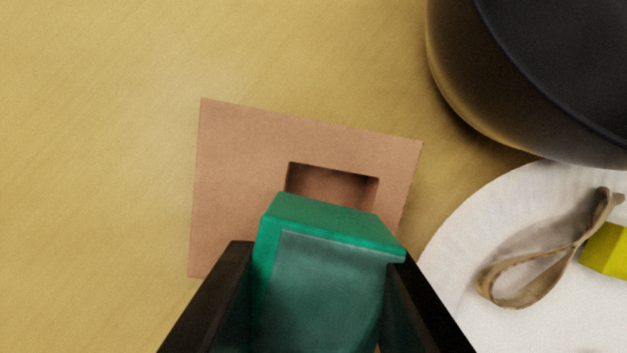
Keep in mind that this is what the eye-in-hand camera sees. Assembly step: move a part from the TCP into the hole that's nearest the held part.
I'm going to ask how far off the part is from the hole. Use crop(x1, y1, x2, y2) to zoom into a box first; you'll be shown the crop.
crop(170, 60, 440, 330)
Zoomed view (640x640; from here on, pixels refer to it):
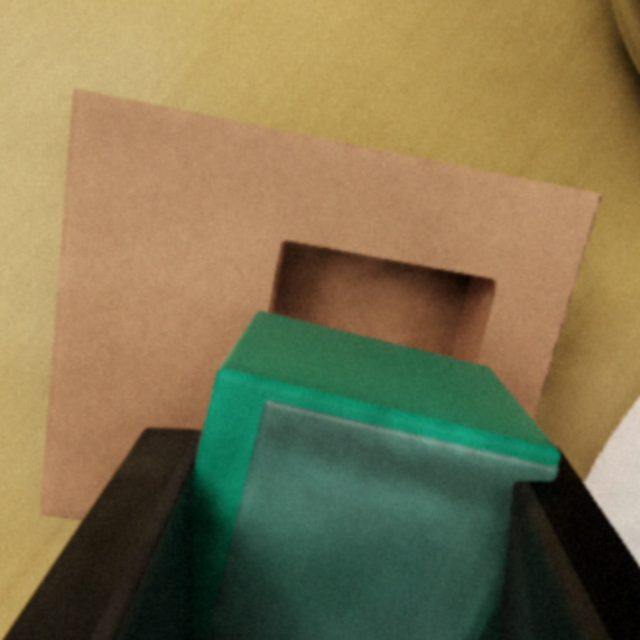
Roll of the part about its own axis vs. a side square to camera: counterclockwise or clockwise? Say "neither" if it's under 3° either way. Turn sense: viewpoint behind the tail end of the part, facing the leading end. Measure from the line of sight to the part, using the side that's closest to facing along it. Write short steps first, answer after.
Across its leading end, its midline runs from [229, 425] to [456, 479]
Square to the camera, that would run from [226, 455] to [461, 449]
So it's rolled about 16° clockwise
Answer: Clockwise
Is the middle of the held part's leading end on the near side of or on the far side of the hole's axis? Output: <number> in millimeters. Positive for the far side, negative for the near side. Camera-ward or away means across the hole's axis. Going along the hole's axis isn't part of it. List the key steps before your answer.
Leading end at [344, 452], hole at [368, 366]
Gap along the axis ≈ 18.2 mm
Pushed straight in, it lands at [341, 395]
Its miss has a component of 26.6 px to the far side
Scale that way ≈ 5.35 px/mm
Offset = 26.6 / 5.35 = 5.0 mm
Answer: 5.0
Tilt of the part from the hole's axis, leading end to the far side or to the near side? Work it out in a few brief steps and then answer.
If it were straight, the part would be seen about 31° from end-on
It's seen about 27° from end-on
Its tail end leans 31 - 27 = 4° to the near side, so its leading end points to the far side
Answer: Far side
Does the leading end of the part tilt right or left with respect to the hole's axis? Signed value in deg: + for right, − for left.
0
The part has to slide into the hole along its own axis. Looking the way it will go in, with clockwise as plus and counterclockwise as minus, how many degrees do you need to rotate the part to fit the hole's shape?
-3°
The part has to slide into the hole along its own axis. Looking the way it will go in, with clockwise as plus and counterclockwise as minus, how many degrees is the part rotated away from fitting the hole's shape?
+3°
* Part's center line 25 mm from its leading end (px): [347, 576]
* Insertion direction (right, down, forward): [-0.02, -0.23, 0.97]
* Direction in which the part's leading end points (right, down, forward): [0.00, -0.16, 0.99]
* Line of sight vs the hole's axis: 23°
